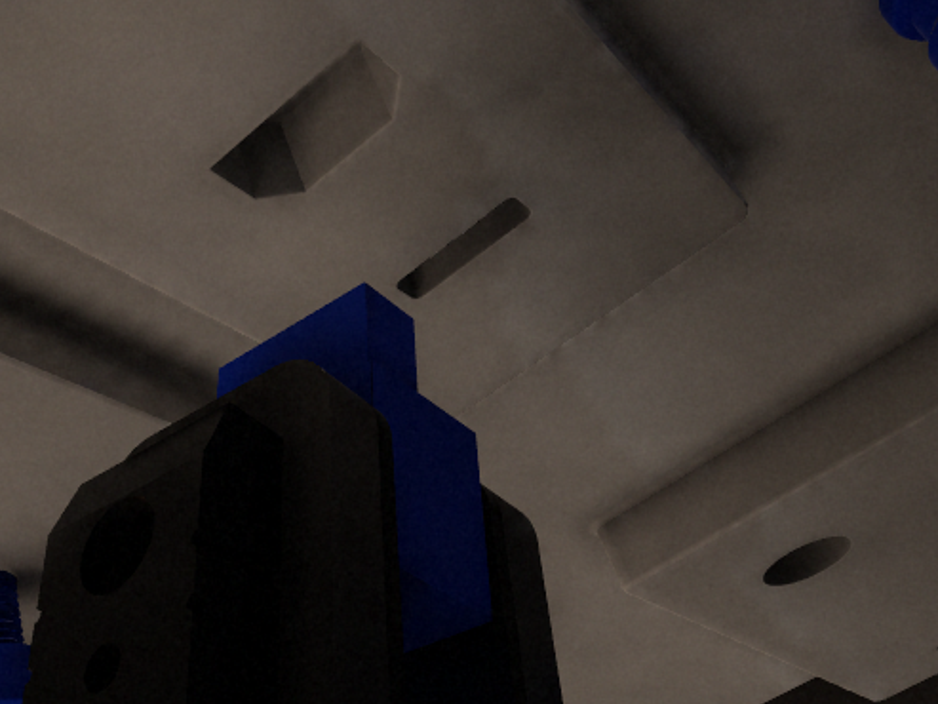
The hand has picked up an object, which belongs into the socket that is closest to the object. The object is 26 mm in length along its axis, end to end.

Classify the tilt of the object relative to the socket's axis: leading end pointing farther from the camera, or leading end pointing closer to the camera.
Farther

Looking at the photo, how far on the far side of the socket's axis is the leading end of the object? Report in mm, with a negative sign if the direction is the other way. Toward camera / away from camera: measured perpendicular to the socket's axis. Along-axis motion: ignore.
0.5

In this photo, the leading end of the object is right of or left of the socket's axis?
Left

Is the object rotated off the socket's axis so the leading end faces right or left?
Right

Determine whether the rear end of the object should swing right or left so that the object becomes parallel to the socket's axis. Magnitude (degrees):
Right, 14.8°
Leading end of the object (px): [322, 350]
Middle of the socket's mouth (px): [316, 133]
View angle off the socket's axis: 43.9°
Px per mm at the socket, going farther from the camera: 7.8
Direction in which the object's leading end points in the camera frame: [0.00, -0.80, 0.60]
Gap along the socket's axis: 23.8 mm
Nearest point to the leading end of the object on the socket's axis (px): [390, 321]
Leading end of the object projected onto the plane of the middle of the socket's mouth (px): [256, 160]
